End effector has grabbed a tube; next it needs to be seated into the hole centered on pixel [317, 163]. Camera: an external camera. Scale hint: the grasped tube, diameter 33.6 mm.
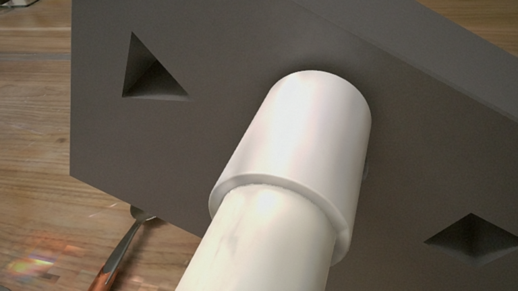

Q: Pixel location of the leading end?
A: x=315, y=118

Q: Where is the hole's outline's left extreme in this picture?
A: x=270, y=152

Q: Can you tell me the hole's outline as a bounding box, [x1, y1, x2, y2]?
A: [271, 125, 368, 196]

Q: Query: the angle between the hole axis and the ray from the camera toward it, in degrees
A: 46 degrees

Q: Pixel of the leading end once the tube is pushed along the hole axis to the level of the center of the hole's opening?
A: x=318, y=109

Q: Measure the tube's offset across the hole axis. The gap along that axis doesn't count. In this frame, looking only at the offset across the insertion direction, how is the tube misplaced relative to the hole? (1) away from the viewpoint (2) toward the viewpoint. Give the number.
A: 2

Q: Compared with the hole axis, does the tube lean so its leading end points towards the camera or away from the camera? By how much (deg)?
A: away, 2 degrees

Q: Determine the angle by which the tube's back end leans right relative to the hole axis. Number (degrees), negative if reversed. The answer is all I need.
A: -3

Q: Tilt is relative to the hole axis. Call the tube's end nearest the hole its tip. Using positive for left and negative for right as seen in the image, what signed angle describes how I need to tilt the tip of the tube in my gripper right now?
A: 3°
